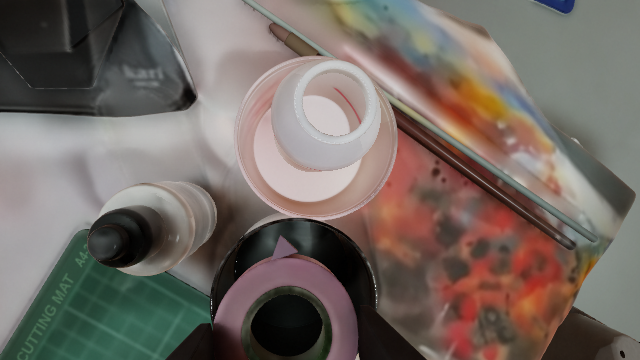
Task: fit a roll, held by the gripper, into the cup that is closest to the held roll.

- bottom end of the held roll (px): [286, 318]
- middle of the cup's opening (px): [295, 301]
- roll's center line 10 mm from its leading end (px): [286, 325]
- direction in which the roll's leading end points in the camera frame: [-0.07, 0.16, 0.98]
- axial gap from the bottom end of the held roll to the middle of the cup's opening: 21.2 mm
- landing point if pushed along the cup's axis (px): [285, 298]
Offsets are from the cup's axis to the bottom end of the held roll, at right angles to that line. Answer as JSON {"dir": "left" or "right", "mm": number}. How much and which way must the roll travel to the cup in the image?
{"dir": "right", "mm": 3.7}
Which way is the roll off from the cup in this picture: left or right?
left
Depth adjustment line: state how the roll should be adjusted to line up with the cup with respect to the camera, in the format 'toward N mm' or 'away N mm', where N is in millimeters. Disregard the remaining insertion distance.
away 1.7 mm
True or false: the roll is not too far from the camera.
True
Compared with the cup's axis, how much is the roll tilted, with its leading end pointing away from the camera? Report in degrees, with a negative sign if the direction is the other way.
10
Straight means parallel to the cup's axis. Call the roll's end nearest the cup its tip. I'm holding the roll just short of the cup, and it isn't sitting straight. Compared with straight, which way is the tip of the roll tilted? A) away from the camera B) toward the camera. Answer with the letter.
A
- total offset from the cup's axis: 4.0 mm
